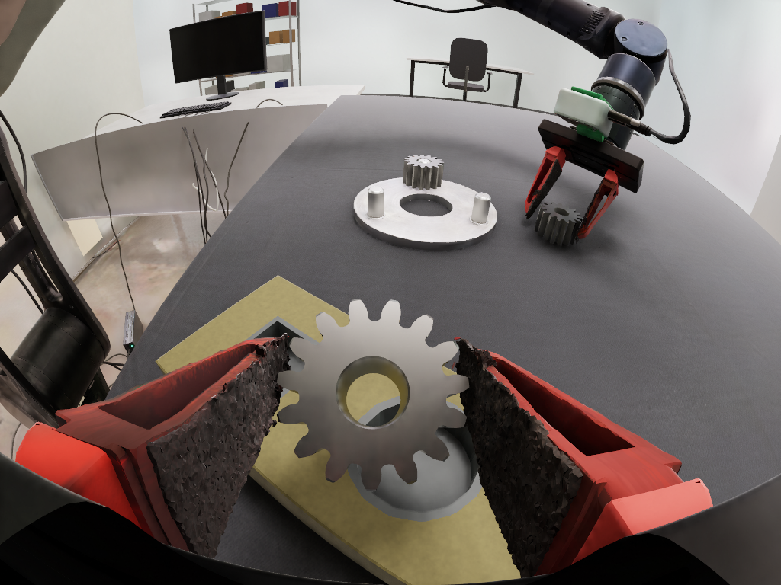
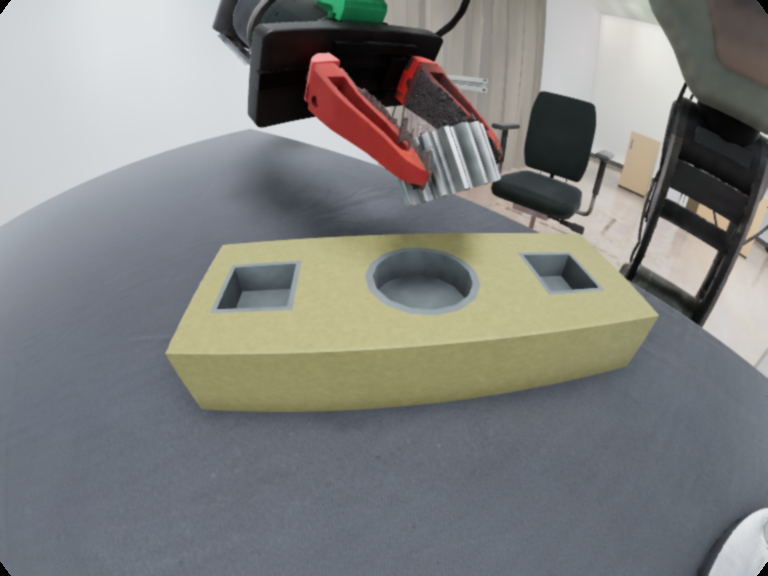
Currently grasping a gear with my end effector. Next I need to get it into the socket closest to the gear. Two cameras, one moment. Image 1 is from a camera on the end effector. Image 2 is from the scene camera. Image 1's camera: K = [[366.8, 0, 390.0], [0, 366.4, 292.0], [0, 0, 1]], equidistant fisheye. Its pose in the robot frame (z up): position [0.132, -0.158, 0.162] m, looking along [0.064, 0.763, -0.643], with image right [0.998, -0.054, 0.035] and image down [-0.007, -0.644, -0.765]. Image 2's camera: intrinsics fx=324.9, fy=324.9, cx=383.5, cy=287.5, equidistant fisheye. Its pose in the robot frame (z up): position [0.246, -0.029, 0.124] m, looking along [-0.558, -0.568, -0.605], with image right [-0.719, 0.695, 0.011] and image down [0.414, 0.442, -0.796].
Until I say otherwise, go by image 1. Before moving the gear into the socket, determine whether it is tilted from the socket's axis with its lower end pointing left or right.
Left

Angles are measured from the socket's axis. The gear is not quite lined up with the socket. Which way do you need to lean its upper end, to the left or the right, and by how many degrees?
To the left, 4°

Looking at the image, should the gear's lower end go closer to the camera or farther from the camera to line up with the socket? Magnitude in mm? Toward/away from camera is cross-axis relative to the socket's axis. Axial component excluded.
Farther, 2.5 mm

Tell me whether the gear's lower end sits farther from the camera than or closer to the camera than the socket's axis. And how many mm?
Closer, 2.5 mm

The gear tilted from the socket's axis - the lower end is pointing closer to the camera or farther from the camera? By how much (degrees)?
Farther, 29 deg

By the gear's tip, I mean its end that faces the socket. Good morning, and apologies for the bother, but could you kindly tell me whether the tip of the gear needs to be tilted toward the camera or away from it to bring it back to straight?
Toward
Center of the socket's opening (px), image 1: (418, 452)
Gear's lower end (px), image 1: (373, 399)
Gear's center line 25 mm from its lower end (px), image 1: (372, 392)
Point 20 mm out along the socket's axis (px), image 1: (425, 426)
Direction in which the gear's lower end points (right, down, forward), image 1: [-0.04, 0.35, 0.94]
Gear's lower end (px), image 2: (453, 192)
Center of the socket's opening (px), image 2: (423, 276)
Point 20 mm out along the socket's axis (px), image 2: (426, 237)
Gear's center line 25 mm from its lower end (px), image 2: (435, 137)
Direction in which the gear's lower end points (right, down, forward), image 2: [0.32, 0.92, 0.24]
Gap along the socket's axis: 36.4 mm
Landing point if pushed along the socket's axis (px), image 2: (444, 263)
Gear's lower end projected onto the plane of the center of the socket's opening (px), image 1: (373, 454)
